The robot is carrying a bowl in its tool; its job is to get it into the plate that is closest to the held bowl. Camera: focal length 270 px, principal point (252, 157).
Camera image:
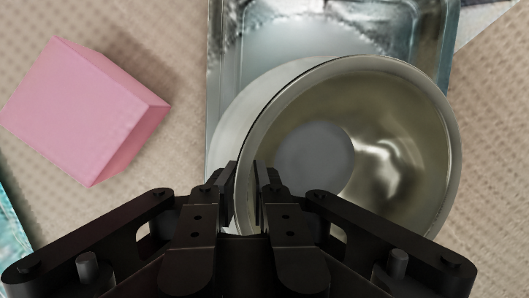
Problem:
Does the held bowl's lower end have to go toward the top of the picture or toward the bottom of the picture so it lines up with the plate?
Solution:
down
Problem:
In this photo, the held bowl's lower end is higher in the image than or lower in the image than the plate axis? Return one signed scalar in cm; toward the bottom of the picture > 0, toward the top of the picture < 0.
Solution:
-1.33
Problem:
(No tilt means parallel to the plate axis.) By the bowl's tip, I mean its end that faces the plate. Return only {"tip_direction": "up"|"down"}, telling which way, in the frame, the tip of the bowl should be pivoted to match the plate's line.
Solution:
{"tip_direction": "down"}
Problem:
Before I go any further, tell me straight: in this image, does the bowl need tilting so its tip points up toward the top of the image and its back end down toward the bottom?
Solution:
No
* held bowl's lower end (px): (314, 163)
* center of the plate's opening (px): (320, 174)
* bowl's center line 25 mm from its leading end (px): (332, 173)
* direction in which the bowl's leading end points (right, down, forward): [-0.22, -0.23, 0.95]
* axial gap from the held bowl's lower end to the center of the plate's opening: 2.15 cm
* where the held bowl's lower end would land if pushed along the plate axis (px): (308, 158)
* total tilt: 11.7 degrees
